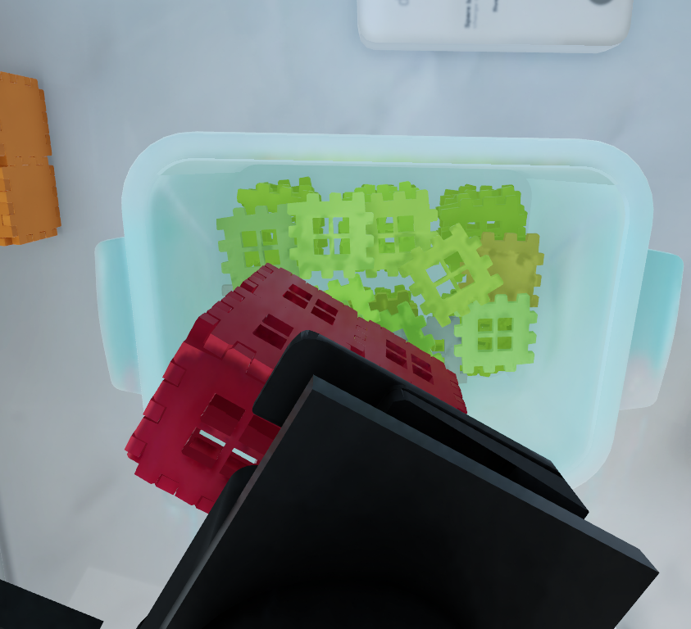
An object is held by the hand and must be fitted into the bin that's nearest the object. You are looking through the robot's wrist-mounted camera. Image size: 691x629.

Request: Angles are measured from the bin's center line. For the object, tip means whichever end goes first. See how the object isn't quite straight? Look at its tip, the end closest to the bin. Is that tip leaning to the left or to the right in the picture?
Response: Right
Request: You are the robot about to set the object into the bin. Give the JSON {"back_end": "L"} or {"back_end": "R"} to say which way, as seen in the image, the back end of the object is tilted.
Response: {"back_end": "L"}
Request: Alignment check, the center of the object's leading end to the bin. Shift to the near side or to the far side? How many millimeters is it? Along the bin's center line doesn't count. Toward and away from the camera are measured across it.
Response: near side, 14.4 mm
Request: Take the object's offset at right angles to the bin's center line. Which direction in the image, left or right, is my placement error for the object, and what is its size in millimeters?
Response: Left, 20.2 mm
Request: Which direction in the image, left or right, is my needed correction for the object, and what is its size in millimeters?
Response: Right, 20.2 mm
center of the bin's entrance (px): [380, 332]
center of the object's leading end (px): [335, 360]
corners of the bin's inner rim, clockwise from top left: [135, 154], [641, 165], [587, 483], [166, 469]
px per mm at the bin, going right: 2.1
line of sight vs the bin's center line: 18.9 deg
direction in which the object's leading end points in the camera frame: [0.06, -0.27, 0.96]
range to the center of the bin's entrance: 25.5 cm
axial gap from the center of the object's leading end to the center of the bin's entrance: 4.3 mm
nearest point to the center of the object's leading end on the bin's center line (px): [380, 335]
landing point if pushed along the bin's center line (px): [336, 356]
